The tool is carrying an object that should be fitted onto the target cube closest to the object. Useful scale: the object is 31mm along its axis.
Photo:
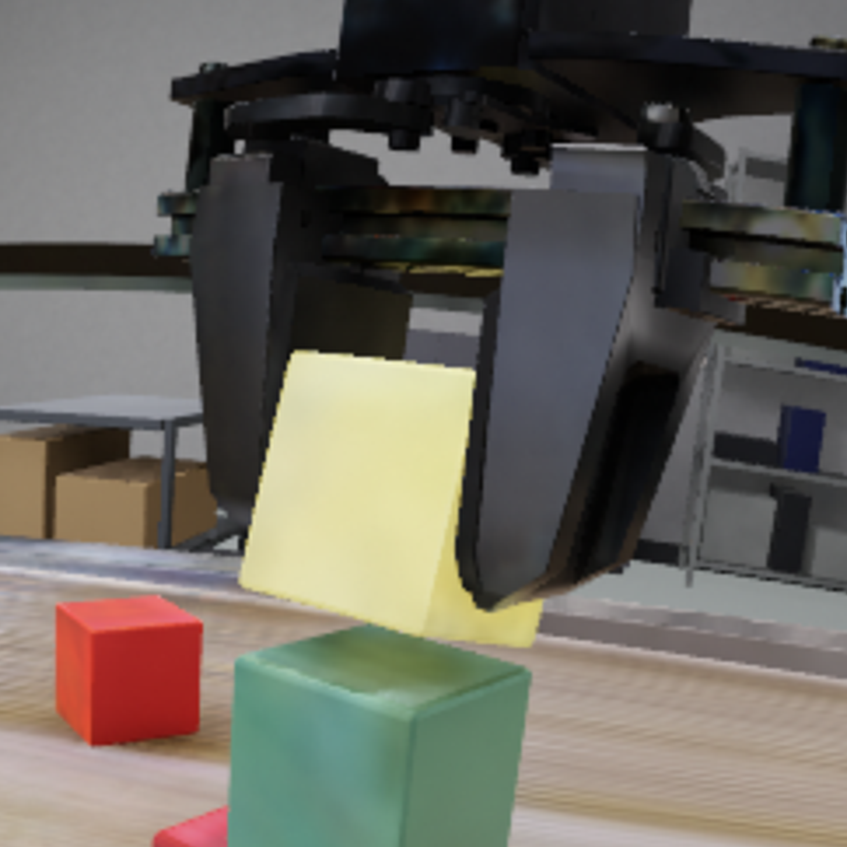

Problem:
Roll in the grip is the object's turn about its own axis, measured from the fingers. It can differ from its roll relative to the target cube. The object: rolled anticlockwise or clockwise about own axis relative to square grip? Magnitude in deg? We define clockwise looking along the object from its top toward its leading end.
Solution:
0°
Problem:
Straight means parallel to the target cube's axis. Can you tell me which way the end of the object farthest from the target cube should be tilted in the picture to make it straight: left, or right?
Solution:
Left
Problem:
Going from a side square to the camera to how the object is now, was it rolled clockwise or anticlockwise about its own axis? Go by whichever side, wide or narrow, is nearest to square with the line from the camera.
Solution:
clockwise
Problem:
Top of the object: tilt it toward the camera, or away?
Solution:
Toward
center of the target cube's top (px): (387, 660)
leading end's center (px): (389, 617)
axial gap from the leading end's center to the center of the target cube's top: 6 mm
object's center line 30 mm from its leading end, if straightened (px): (411, 386)
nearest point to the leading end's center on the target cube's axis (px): (391, 617)
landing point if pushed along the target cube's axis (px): (385, 661)
